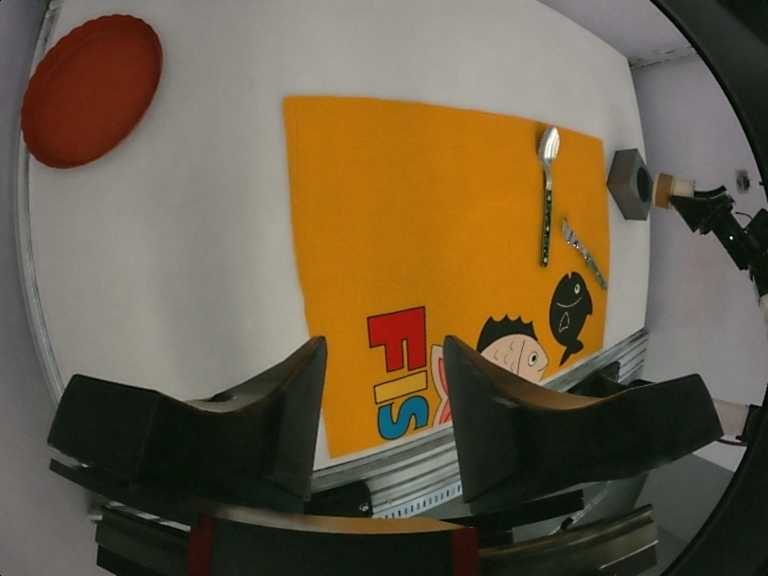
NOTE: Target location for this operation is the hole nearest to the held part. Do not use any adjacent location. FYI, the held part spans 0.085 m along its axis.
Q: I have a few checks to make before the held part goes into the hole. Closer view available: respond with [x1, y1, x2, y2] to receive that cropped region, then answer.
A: [600, 140, 700, 240]
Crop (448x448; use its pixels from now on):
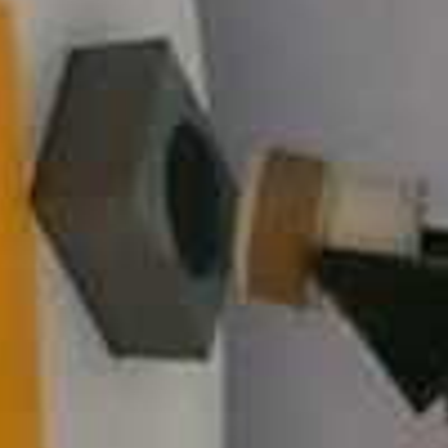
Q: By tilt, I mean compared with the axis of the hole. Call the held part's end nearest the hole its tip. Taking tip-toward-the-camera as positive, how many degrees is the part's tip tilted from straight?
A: 12 degrees
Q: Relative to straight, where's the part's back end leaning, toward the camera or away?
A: It's leaning away from the camera.
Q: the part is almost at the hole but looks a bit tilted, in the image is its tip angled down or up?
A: its tip is angled up.
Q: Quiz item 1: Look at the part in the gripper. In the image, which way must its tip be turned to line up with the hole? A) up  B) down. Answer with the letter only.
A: B
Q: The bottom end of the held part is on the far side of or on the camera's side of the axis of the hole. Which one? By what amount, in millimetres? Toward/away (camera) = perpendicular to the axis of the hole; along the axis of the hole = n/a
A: Hard to tell from this view: probably between 13 mm to the camera's side and 12 mm to the far side. A closer look or another angle would help.
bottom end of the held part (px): [245, 215]
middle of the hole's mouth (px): [194, 199]
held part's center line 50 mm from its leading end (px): [345, 244]
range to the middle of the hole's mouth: 73.9 cm
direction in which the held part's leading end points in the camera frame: [-0.59, -0.35, 0.73]
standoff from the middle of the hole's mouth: 23 mm
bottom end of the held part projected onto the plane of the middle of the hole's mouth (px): [201, 216]
